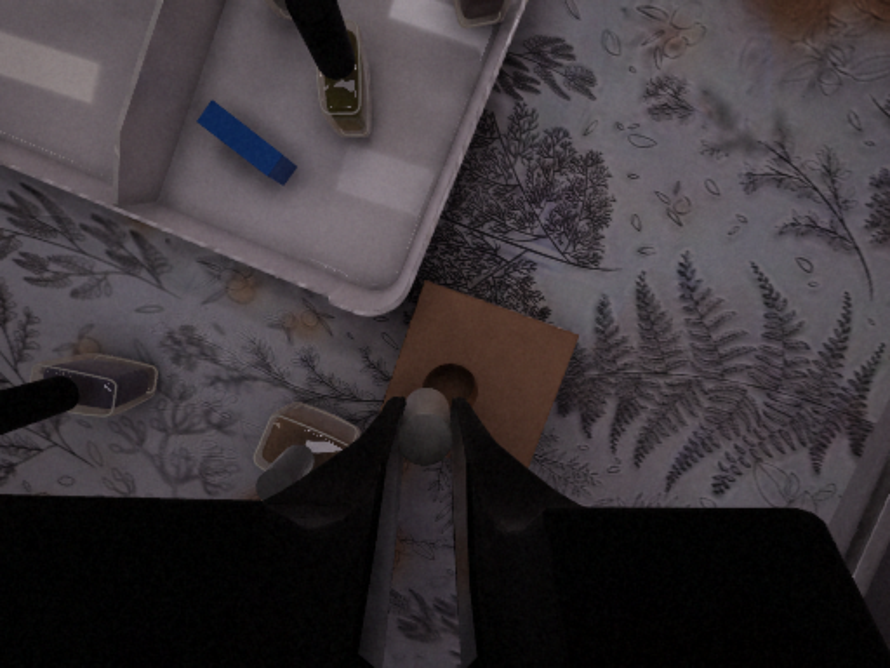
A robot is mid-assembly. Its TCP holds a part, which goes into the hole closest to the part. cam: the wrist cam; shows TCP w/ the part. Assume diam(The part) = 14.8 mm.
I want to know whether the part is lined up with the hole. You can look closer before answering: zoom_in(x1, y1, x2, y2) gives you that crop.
zoom_in(370, 310, 550, 490)
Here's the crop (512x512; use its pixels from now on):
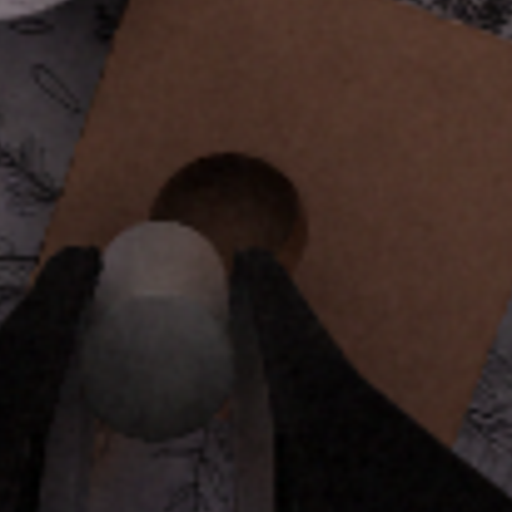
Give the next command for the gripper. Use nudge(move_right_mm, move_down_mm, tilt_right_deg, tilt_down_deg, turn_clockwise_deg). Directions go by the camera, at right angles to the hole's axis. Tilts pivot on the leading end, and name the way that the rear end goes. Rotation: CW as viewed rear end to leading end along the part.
nudge(8.5, -1.2, 1, 0, 0)
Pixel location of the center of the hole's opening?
(228, 230)
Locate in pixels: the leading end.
(160, 284)
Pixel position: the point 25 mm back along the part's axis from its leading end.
(156, 356)
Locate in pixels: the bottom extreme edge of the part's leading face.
(160, 347)
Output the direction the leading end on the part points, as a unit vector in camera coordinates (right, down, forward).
[-0.02, -0.12, 0.99]
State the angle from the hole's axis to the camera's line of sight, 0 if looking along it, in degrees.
14°
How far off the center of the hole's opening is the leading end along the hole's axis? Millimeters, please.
Unclear when looking along the axis: about 5 to 24 mm. A look from the side would help.
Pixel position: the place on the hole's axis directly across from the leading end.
(235, 273)
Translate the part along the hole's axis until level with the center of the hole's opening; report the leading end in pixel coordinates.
(161, 240)
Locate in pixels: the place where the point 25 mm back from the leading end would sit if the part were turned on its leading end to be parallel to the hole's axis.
(158, 356)
